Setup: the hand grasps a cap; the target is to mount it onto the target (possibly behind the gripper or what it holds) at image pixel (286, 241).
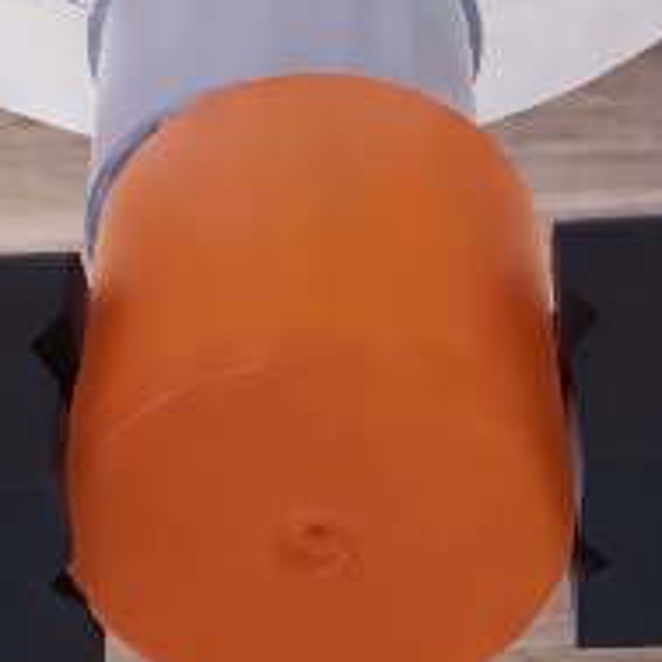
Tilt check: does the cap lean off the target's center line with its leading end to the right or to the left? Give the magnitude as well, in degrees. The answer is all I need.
1° right

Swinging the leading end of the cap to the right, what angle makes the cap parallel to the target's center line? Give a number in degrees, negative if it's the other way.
-1

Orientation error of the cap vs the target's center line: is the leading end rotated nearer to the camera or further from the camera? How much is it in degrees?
7° further

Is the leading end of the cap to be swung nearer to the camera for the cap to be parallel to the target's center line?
Yes

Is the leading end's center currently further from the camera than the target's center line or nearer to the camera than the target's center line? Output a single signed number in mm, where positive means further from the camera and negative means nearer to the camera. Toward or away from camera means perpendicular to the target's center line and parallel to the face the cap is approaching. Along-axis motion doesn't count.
0

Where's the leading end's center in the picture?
(318, 263)

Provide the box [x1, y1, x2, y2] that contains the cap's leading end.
[96, 70, 541, 432]

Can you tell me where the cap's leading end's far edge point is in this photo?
(319, 432)

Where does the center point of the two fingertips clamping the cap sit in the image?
(321, 285)

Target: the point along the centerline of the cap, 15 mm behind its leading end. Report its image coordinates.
(316, 425)

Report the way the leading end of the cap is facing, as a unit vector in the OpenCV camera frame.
[0.03, -0.60, 0.80]

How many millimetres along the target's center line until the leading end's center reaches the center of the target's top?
2 mm

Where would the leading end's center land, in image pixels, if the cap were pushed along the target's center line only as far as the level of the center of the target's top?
(318, 239)
